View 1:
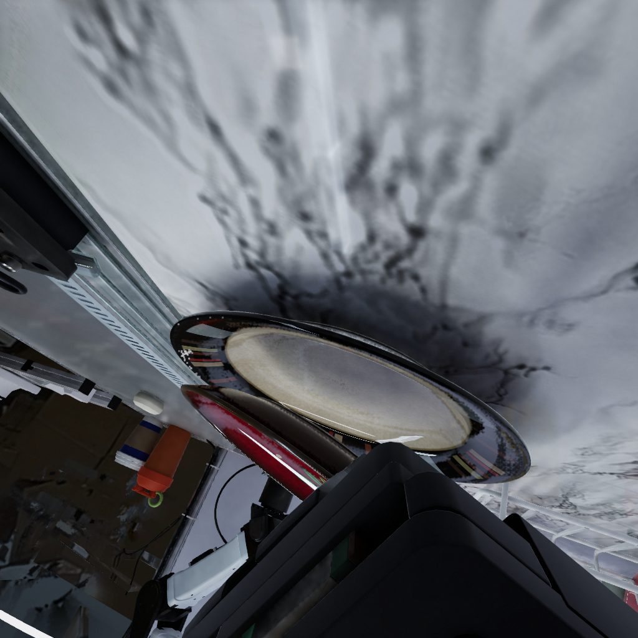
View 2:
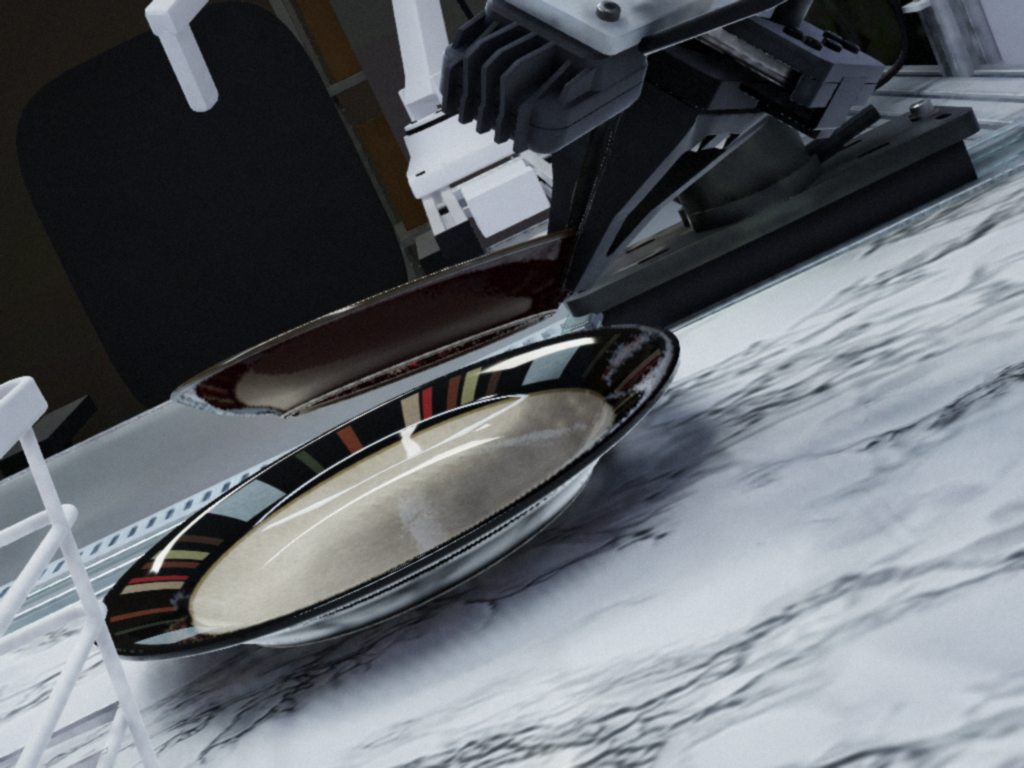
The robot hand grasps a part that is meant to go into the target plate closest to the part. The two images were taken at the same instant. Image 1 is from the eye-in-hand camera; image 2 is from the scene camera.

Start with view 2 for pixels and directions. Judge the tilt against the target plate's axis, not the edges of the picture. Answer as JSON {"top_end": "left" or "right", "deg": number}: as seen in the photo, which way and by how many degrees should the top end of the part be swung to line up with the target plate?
{"top_end": "left", "deg": 5}
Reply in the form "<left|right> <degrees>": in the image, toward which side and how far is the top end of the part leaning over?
right 5
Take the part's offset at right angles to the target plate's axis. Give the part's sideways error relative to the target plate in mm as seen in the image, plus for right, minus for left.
+28 mm
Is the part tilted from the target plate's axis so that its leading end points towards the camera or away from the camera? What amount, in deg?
towards, 13°
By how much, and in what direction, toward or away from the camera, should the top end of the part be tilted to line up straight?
13° toward the camera
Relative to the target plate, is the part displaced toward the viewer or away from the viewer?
Toward the viewer
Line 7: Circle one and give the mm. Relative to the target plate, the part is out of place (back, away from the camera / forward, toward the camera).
Forward, toward the camera, 12 mm
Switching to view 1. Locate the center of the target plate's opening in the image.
(333, 415)
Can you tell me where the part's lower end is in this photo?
(324, 455)
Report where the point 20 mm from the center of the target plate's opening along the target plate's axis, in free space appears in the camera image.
(322, 445)
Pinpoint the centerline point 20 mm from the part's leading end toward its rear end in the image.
(303, 488)
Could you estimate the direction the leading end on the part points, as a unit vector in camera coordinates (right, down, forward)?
[0.57, -0.71, 0.42]
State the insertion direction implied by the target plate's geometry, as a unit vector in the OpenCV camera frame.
[0.35, -0.82, 0.45]
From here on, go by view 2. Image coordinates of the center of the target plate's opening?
(383, 470)
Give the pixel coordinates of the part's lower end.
(421, 366)
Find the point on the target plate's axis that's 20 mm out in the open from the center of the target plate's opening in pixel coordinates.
(358, 420)
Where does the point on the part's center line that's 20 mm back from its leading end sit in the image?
(399, 311)
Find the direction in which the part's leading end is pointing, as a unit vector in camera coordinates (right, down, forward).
[0.36, 0.93, -0.01]
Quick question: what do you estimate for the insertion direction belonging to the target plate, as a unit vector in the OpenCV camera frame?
[0.42, 0.88, 0.22]
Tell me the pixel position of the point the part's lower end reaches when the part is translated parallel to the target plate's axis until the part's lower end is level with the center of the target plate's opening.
(458, 442)
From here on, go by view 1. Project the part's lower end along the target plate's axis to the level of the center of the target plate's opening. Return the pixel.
(342, 404)
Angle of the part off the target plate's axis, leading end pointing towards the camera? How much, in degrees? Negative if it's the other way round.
-1
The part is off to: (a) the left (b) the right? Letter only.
b
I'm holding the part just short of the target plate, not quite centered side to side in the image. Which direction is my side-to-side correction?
Leftward.
